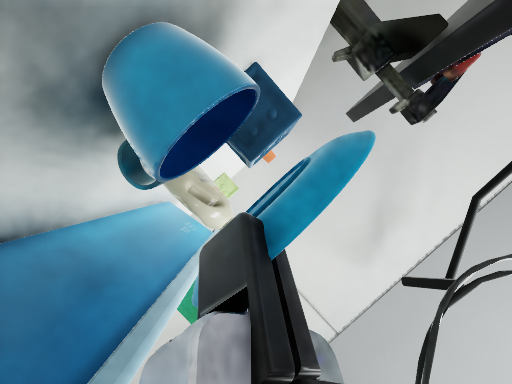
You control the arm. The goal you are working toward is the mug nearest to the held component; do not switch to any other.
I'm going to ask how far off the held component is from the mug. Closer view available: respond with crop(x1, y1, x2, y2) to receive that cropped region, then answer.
crop(100, 0, 380, 280)
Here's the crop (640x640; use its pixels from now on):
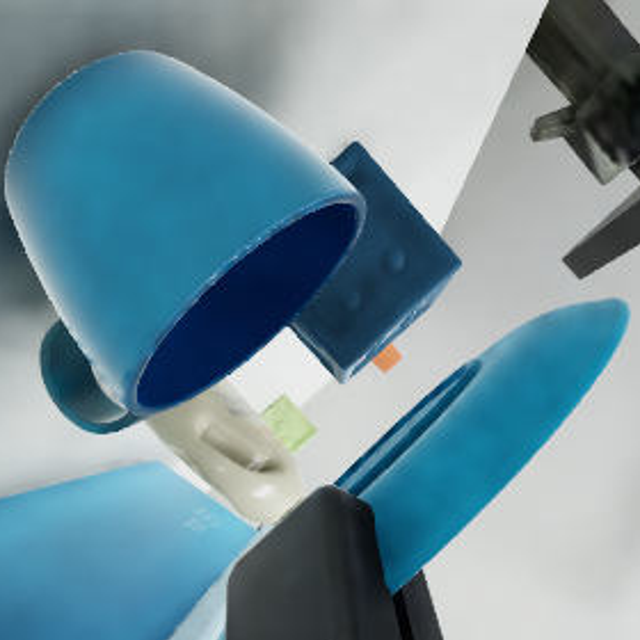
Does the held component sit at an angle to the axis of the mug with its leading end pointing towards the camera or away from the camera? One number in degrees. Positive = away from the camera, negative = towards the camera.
+1
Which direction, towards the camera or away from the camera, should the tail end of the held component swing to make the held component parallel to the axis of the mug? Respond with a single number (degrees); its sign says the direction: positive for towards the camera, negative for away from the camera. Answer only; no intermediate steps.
-1
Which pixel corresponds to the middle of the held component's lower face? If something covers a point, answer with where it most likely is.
[373, 452]
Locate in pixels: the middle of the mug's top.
[255, 314]
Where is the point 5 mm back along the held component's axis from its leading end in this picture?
[390, 471]
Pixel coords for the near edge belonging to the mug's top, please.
[218, 272]
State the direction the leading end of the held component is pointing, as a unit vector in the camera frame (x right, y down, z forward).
[-0.69, -0.72, -0.02]
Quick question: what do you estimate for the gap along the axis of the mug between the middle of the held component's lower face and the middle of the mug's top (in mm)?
34.9
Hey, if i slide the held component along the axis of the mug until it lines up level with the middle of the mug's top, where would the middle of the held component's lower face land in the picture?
[250, 318]
